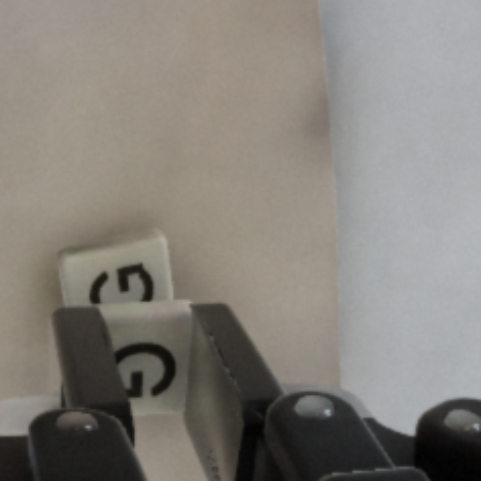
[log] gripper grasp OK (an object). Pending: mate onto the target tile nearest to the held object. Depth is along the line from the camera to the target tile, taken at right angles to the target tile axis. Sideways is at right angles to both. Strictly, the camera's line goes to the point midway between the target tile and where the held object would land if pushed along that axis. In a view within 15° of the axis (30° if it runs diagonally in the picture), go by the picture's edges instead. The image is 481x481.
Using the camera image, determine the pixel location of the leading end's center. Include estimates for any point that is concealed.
(134, 352)
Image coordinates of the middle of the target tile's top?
(120, 295)
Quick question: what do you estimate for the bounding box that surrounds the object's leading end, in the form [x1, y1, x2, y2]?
[76, 297, 194, 404]
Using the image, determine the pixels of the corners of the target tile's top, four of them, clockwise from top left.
(58, 259), (167, 234), (178, 329), (75, 354)
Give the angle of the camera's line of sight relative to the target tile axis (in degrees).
31
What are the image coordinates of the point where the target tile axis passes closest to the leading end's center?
(141, 337)
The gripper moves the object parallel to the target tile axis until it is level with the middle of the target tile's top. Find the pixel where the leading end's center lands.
(114, 310)
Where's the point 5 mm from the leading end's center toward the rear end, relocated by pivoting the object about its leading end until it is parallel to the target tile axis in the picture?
(142, 368)
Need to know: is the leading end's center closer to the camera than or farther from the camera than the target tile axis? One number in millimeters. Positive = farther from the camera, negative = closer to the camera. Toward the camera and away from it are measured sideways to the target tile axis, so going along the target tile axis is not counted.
2
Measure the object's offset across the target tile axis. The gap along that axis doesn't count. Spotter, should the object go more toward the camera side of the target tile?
Yes
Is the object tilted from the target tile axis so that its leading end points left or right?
Right
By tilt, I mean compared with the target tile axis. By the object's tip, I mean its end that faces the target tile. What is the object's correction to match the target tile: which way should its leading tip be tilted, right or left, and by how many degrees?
Left, 5 degrees
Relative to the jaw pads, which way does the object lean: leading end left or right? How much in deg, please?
0°
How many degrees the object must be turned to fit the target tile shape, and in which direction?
8° counterclockwise
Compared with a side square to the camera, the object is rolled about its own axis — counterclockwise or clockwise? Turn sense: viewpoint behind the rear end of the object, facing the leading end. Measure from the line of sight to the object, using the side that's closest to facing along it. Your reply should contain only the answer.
Clockwise
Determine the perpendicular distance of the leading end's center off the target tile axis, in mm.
3
